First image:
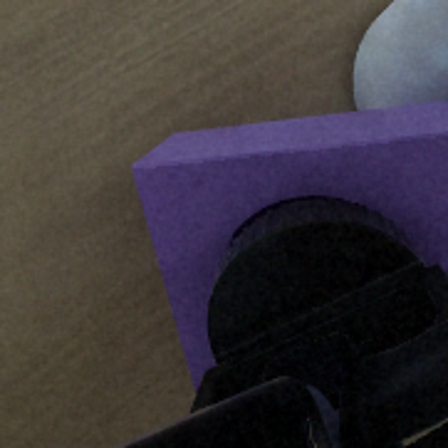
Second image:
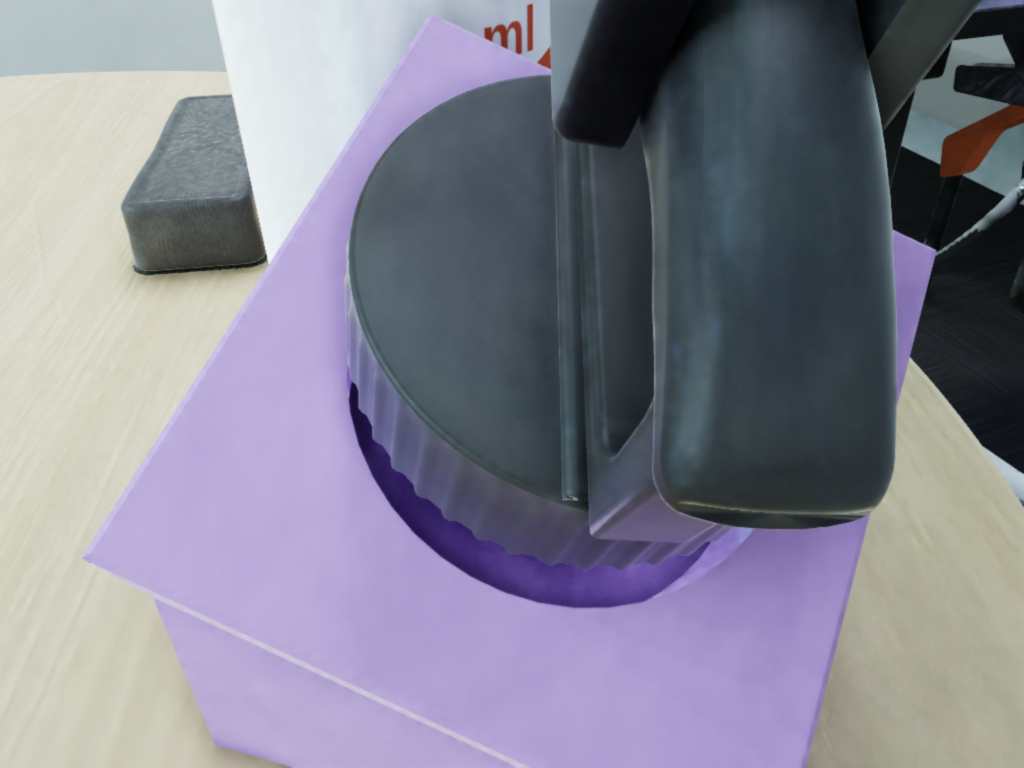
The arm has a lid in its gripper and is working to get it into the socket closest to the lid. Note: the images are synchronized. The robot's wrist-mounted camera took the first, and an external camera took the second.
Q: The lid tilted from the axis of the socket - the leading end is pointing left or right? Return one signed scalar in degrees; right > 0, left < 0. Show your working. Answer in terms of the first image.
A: Leading end at (320, 298)
20 mm back along its center line: (322, 331)
If it were straight, that would be at (314, 334)
The difference has a component of 7.5 px right
At about 3.46 px/mm, that's 7.5 / 3.46 = 2.2 mm
Its rear end leans asin(2.2 / 20) = 6° that way, so its leading end points left
So: -6
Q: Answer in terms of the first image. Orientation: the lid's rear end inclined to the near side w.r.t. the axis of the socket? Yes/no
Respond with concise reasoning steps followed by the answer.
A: Leading end at (320, 298)
20 mm back along its center line: (322, 331)
If it were straight, that would be at (314, 334)
The difference has a component of 4.3 px to the near side
At about 2.81 px/mm, that's 4.3 / 2.81 = 1.5 mm
Its rear end leans asin(1.5 / 20) = 4° that way, so its leading end points to the far side
So: Yes
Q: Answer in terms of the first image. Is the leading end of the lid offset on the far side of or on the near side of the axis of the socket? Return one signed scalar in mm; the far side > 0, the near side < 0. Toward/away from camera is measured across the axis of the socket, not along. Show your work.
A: The first image: leading end at (320, 298), socket at (317, 294)
The second image: leading end at (580, 345), socket at (577, 374)
Let g be the gap along the axis, d the offset away from the first image's camera, and s the offset to the right in the first image
s ≈ 1.3 mm
In the first image it looks 1.2 mm out along the axis: 0.52 g + 0.85 d - 0.01 s = 1.2
In the second image it looks -2.0 mm across the axis (right is positive): 1.0 d + 0.09 s = -2.0
Solving: g = 5.8 mm, d = -2.1 mm
So: -2.1
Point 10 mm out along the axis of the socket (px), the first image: (314, 310)
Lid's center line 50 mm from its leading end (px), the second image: (703, 83)
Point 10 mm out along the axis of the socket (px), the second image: (594, 349)
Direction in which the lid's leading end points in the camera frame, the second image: [-0.17, 0.47, 0.87]
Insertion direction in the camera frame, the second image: [-0.17, 0.35, 0.92]
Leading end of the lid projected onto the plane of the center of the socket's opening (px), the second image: (571, 360)
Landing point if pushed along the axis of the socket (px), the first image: (321, 289)
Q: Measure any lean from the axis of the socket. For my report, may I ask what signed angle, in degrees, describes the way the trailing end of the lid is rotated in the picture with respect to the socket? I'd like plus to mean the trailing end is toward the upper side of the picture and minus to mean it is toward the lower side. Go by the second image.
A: +8°
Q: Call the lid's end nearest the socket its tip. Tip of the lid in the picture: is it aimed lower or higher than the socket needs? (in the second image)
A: lower
